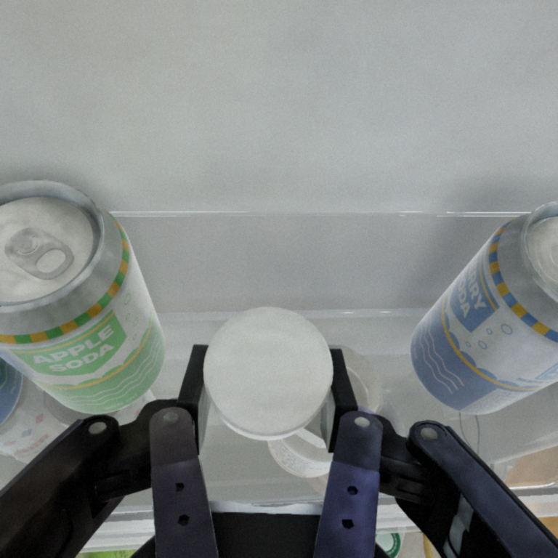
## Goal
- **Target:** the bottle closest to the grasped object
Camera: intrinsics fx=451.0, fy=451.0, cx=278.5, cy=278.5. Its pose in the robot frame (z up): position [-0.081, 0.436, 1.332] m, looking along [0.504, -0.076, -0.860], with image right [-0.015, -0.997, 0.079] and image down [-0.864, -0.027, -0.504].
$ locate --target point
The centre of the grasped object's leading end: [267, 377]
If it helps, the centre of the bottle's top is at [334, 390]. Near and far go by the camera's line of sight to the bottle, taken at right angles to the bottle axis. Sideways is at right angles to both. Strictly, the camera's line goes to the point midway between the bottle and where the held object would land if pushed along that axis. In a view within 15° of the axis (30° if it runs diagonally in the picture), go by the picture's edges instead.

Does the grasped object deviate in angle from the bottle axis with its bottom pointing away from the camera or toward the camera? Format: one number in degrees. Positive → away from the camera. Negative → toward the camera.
+8

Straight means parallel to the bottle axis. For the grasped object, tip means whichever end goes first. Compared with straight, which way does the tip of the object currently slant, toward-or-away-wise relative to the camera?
Away from the camera

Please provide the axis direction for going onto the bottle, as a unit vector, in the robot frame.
[0.00, 0.00, -1.00]

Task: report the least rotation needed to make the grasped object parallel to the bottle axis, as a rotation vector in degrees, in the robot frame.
[2, 8, 0]
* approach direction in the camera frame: [-0.08, 0.50, 0.86]
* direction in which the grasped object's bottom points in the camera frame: [-0.05, 0.39, 0.92]
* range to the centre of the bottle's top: 17.9 cm
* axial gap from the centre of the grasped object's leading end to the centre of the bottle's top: 5 mm
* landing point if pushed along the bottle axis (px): [266, 382]
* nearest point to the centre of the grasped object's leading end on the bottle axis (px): [337, 386]
